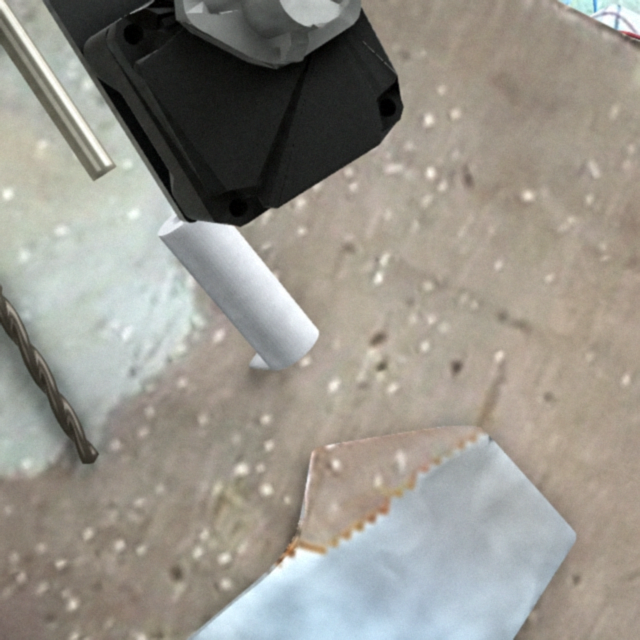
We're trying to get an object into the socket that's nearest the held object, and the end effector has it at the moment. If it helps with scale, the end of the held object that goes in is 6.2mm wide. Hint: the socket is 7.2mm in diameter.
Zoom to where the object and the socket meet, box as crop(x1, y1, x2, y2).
crop(0, 60, 270, 330)
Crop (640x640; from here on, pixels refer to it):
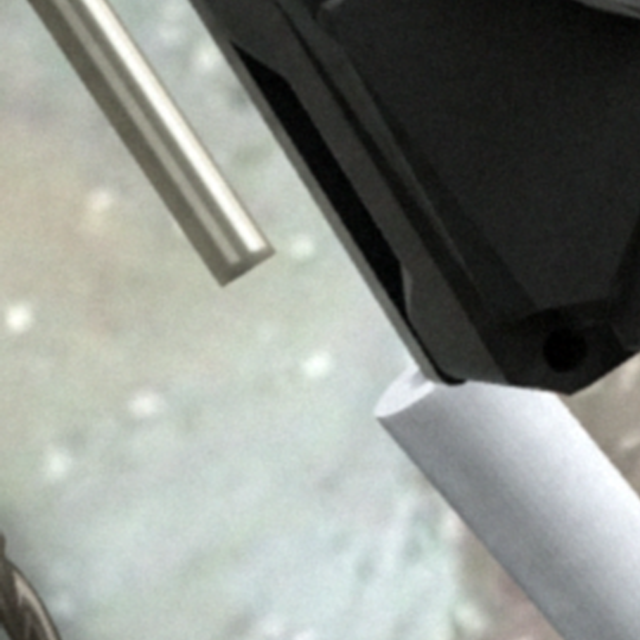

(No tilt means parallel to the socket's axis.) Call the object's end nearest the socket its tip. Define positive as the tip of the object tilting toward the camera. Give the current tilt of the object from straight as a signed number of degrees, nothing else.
9

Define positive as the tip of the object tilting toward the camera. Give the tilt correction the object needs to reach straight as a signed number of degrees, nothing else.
-9

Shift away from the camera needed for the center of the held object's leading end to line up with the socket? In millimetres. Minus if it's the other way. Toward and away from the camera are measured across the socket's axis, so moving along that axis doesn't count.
4.9

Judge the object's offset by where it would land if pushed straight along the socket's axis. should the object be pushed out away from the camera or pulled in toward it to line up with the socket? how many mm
pushed out away from the camera, 4.9 mm

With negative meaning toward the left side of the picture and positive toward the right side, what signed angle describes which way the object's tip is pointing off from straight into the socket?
-6°

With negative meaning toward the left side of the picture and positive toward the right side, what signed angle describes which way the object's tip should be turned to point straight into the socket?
+6°

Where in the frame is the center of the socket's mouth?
[433, 367]

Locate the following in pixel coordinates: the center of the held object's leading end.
[249, 270]

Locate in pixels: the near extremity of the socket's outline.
[439, 373]

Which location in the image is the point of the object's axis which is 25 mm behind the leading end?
[92, 37]

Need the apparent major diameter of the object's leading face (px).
66 px

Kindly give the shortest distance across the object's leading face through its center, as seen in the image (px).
1 px

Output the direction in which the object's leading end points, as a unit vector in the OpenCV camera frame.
[0.53, 0.82, 0.22]

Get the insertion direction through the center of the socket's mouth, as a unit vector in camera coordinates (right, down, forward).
[0.58, 0.72, 0.37]

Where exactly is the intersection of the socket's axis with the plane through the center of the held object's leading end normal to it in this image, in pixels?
[306, 213]

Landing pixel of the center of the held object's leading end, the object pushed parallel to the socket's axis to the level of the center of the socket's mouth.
[380, 425]
